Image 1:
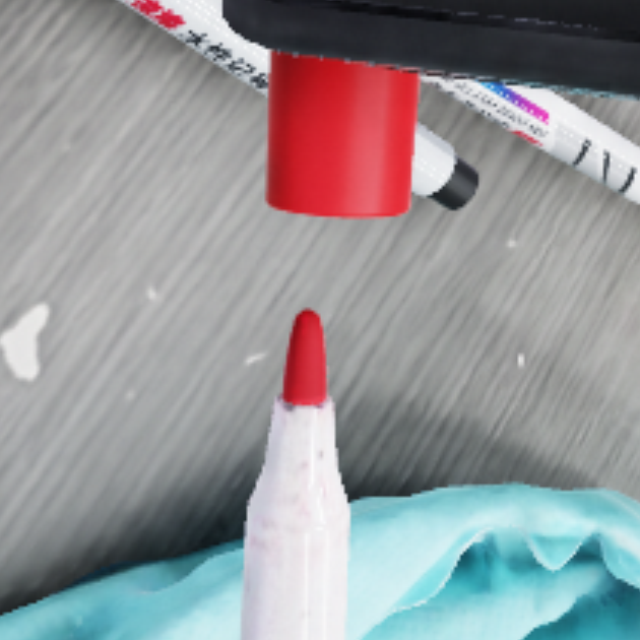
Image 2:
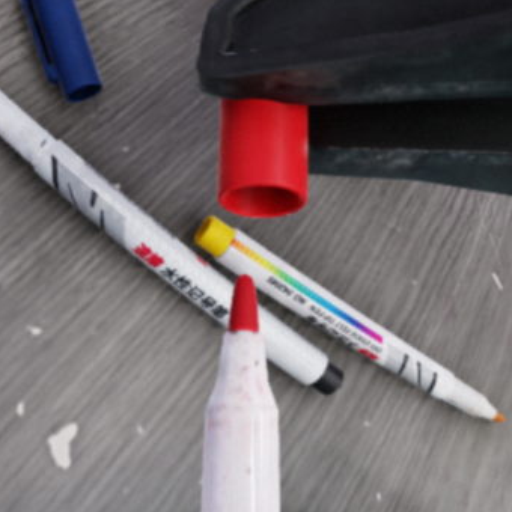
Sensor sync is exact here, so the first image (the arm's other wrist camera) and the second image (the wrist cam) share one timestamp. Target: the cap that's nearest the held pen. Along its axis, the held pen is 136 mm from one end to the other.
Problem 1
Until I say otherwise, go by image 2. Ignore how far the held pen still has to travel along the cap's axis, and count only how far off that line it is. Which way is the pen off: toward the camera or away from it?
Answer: Away from the camera, 2.1 mm.

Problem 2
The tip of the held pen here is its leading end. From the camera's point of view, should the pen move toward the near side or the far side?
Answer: Toward the near side.

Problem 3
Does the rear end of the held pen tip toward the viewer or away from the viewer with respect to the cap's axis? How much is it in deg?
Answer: 0 deg

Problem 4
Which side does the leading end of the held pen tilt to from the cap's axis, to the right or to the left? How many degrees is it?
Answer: 0 deg

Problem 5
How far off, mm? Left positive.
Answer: 1.8 mm

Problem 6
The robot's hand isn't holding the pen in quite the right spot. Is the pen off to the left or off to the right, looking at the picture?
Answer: It's off to the left.
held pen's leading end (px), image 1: (308, 309)
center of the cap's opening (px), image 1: (337, 207)
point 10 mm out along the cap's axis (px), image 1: (330, 338)
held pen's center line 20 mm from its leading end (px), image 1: (296, 557)
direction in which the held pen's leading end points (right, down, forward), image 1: [0.06, -0.99, -0.09]
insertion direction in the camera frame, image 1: [0.06, -0.99, -0.10]
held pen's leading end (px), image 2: (244, 274)
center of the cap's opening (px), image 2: (262, 202)
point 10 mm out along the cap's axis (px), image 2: (260, 283)
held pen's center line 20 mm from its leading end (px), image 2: (241, 446)
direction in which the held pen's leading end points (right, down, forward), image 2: [0.01, -0.88, 0.48]
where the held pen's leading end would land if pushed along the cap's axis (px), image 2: (246, 208)
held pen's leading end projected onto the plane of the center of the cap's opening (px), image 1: (313, 202)

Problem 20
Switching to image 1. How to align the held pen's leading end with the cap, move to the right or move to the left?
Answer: right

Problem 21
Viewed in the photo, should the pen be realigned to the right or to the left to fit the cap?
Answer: Right
